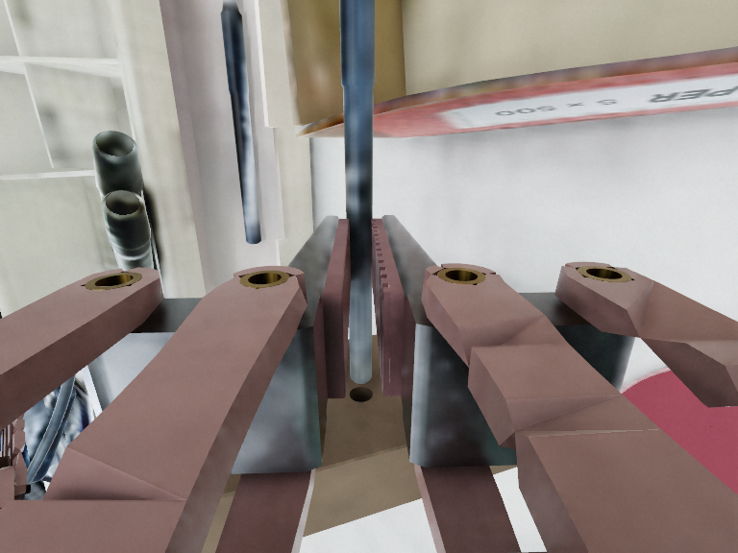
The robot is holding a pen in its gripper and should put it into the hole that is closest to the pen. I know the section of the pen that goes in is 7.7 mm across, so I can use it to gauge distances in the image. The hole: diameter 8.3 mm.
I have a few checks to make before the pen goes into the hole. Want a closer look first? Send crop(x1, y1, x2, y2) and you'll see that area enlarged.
crop(310, 290, 460, 440)
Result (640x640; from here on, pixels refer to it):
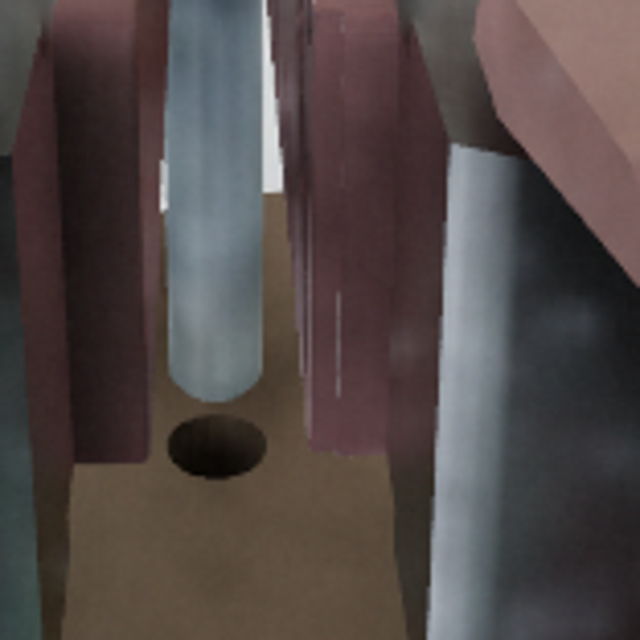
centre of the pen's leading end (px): x=216, y=377
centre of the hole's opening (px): x=216, y=445
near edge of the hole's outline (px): x=216, y=479
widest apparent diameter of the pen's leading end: 92 px
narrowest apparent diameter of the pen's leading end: 61 px
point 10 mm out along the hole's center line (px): x=217, y=343
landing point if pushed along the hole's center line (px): x=216, y=426
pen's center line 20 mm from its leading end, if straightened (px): x=216, y=165
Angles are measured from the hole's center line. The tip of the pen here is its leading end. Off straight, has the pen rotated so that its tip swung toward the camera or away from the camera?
Away from the camera
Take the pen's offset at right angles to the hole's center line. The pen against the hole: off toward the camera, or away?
away
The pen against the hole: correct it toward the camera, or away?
toward the camera
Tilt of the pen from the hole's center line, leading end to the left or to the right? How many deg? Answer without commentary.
1° right
